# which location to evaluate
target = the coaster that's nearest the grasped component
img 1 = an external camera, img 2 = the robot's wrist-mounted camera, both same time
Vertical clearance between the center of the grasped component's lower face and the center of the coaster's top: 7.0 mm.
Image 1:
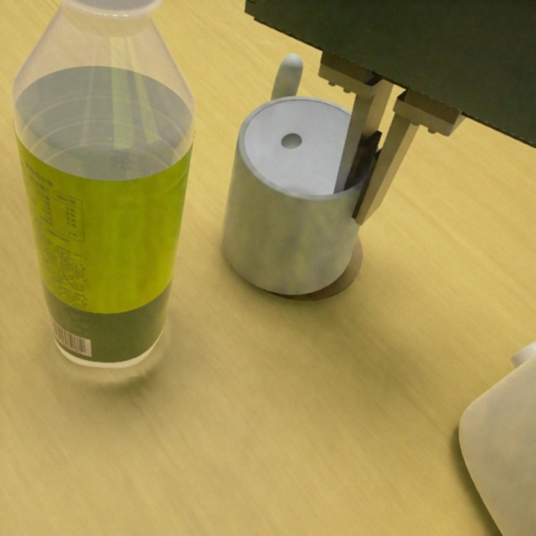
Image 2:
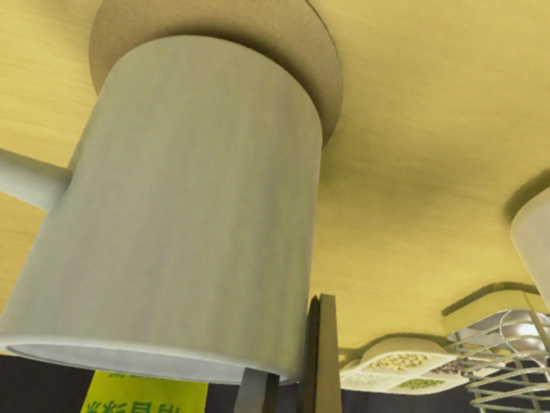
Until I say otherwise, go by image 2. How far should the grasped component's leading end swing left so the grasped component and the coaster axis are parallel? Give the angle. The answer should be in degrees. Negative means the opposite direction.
0
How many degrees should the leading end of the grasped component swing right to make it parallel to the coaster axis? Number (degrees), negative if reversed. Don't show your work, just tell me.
0
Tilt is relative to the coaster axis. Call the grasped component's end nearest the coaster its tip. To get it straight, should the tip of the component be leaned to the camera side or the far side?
Lean it 8° to the far side.
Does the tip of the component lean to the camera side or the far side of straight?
It leans to the camera side, by 8°.
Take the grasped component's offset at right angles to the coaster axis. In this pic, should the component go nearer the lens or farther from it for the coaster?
Nearer
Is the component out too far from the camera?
Yes
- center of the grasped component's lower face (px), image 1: [287, 238]
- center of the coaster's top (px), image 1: [294, 238]
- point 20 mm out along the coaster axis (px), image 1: [302, 219]
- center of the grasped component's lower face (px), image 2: [216, 136]
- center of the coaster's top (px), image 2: [219, 105]
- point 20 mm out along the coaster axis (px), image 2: [212, 135]
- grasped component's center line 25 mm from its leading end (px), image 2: [205, 183]
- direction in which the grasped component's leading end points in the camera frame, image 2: [0.08, -0.84, 0.54]
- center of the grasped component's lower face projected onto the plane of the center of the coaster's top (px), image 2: [219, 126]
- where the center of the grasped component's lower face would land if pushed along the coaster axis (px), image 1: [284, 245]
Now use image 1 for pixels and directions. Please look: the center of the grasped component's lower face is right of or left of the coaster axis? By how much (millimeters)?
5 mm left
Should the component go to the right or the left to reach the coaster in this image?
The right
